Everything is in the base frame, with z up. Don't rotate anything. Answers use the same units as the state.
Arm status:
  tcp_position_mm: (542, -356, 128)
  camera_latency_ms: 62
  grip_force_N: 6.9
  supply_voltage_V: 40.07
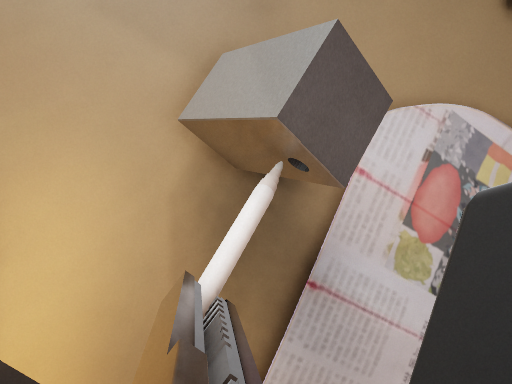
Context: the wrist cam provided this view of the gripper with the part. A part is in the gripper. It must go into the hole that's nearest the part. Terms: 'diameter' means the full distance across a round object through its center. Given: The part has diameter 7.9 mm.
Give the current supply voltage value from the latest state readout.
40.07 V
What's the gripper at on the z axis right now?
128 mm
